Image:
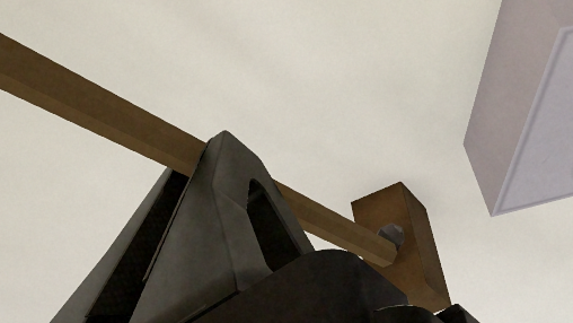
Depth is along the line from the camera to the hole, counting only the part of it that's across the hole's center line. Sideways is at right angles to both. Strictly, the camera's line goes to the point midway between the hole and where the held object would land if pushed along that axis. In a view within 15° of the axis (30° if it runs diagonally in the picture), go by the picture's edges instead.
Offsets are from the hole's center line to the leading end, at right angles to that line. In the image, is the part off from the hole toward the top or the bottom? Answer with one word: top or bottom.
bottom
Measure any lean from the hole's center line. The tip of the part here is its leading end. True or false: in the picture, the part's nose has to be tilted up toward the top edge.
False
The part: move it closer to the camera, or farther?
Farther
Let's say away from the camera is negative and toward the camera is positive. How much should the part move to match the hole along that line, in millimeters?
-6.4 mm
